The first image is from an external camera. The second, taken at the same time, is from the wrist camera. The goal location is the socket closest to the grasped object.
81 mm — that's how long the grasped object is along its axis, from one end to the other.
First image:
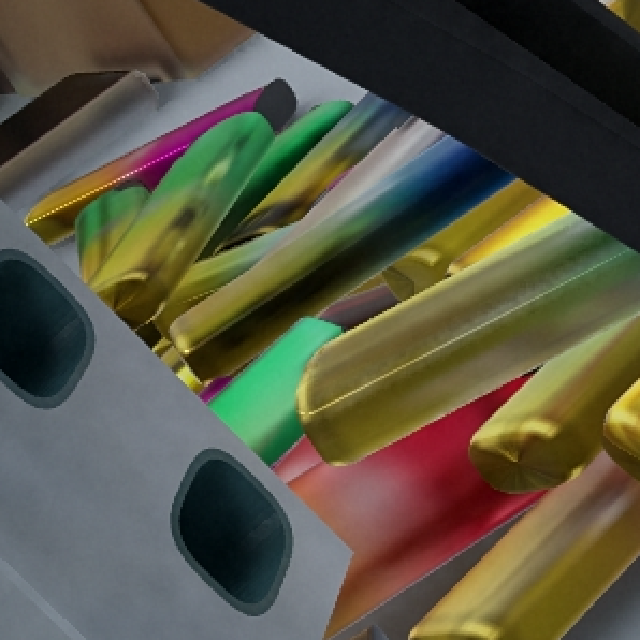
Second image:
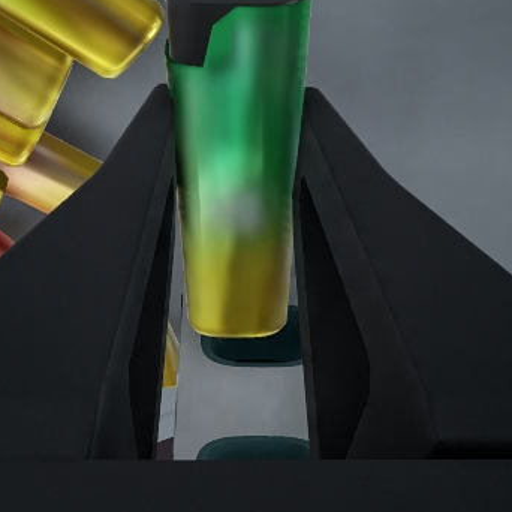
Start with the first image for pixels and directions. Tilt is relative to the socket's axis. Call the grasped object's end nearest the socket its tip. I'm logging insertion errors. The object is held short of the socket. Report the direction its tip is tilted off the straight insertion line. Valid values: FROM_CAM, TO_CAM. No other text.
TO_CAM
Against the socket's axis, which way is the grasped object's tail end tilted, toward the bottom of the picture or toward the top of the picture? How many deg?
12° down
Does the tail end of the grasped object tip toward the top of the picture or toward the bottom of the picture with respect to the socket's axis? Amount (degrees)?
12° down
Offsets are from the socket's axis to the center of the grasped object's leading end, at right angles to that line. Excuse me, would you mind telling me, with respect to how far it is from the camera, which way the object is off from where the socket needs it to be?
Too far from the camera
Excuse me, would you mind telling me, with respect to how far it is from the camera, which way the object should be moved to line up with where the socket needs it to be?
Nearer the camera
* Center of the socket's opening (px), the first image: [233, 529]
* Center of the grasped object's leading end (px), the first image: [320, 412]
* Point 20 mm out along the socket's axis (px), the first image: [363, 419]
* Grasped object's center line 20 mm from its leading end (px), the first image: [476, 329]
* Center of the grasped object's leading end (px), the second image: [237, 320]
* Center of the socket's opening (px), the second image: [261, 334]
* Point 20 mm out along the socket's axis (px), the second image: [264, 300]
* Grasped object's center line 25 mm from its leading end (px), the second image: [237, 245]
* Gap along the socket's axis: 1.5 cm
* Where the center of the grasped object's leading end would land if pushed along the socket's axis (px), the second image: [236, 344]
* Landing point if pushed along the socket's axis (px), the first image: [226, 492]
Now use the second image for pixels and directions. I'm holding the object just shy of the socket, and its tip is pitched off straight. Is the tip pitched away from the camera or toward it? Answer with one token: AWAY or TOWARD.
TOWARD
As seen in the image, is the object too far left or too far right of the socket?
Too far left
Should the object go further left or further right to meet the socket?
right
